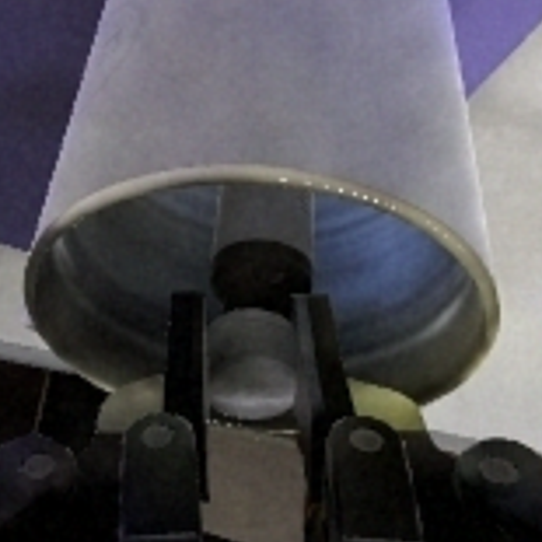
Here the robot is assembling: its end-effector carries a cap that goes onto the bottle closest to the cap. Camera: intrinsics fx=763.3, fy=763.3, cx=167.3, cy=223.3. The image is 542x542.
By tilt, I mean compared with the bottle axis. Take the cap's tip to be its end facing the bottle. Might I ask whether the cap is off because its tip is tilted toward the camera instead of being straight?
No
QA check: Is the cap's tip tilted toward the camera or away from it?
The tip is tilted 11° away from the camera.
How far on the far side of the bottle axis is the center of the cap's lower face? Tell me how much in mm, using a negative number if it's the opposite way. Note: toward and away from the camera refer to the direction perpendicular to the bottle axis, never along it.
0.7
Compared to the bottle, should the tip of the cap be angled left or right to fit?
Right.
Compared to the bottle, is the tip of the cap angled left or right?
Left.
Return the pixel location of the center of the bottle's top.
(258, 321)
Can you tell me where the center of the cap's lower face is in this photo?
(250, 341)
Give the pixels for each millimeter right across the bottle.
4.5
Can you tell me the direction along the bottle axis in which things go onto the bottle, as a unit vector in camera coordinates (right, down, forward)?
[0.13, -0.77, 0.62]
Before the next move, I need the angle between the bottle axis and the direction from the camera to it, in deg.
58 degrees
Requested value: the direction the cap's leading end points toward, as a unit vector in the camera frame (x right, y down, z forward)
[0.04, -0.64, 0.77]
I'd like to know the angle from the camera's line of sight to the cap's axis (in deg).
48 degrees
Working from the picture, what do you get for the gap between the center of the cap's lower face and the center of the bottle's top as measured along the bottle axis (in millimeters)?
4.8 mm
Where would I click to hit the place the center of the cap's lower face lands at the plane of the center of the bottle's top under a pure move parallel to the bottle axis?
(251, 322)
